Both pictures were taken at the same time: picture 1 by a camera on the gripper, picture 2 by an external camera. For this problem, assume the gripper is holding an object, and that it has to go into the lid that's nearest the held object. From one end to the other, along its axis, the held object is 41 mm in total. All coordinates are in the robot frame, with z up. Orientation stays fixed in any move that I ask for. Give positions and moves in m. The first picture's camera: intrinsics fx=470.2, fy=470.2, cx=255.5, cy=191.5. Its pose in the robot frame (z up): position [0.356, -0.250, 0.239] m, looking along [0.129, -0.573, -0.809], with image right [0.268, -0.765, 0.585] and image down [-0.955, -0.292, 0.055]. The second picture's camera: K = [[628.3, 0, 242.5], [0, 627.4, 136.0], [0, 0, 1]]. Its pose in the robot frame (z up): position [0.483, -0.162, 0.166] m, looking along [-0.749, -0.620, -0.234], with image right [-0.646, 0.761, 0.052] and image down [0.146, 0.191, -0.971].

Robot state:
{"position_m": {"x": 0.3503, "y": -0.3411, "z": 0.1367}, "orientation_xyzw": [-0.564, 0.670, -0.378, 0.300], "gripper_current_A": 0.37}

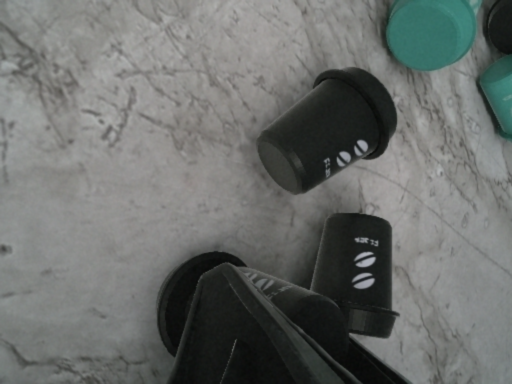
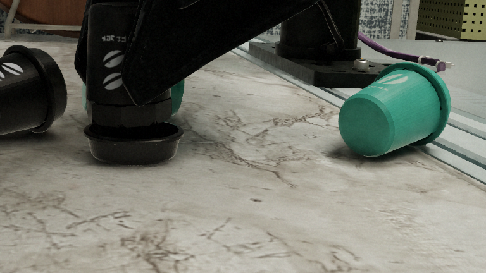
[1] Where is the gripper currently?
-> {"x": 0.3503, "y": -0.3411, "z": 0.1367}
